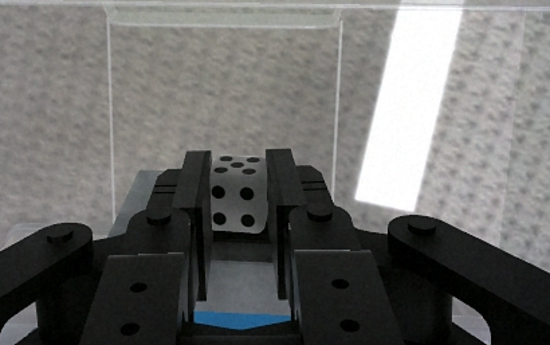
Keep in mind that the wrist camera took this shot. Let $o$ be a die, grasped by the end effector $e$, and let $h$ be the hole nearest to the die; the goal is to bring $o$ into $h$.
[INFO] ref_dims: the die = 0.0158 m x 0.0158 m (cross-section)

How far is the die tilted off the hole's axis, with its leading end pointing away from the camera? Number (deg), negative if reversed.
1

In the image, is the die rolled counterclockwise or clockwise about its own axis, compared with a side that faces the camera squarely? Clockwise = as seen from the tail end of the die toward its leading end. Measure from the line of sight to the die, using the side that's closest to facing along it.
Clockwise

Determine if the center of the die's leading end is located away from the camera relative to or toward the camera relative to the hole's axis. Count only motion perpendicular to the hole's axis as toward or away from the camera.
Toward

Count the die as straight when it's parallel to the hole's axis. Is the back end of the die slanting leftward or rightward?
It slants leftward.

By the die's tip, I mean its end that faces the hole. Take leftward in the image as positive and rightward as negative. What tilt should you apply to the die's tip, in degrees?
3°

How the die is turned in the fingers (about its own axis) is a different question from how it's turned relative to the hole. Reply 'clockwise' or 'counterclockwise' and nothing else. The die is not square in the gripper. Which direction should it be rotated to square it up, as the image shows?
counterclockwise

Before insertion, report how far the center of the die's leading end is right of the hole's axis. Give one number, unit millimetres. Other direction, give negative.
-1.7

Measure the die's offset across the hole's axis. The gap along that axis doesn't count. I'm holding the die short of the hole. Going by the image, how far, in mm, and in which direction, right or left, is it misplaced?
1.7 mm, left

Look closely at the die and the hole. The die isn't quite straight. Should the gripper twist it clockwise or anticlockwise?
anticlockwise

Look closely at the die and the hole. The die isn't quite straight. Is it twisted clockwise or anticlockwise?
clockwise
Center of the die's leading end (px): [239, 219]
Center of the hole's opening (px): [245, 220]
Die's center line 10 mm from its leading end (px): [237, 185]
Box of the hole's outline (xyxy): [206, 203, 283, 241]
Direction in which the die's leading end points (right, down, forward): [0.04, 0.98, 0.21]
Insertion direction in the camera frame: [-0.02, 0.98, 0.19]
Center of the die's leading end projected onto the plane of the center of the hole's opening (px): [238, 234]
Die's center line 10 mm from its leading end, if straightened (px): [240, 185]
